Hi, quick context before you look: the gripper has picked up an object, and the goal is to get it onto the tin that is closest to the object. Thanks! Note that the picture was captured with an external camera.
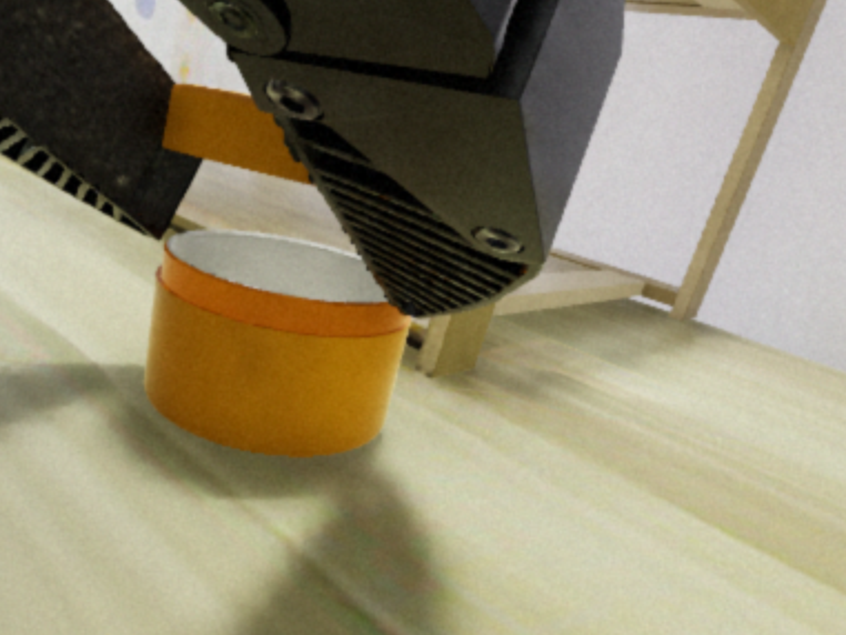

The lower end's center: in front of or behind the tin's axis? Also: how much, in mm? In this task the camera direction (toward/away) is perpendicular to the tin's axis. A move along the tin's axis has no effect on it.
in front, 2 mm
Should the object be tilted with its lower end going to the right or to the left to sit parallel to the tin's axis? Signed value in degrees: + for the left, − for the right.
-2.1
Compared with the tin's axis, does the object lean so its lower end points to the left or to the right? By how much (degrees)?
left, 2.1°
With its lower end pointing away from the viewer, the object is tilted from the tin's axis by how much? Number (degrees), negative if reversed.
-5.3
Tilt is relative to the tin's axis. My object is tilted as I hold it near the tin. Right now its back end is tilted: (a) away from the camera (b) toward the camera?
a
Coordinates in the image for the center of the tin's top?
(292, 261)
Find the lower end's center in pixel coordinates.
(301, 179)
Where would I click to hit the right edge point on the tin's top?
(413, 285)
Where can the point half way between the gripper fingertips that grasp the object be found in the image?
(299, 218)
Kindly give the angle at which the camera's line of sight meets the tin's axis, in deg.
76.9°
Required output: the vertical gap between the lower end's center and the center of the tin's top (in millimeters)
17 mm
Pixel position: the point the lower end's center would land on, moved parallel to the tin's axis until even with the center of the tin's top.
(286, 262)
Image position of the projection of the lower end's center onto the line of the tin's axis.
(307, 179)
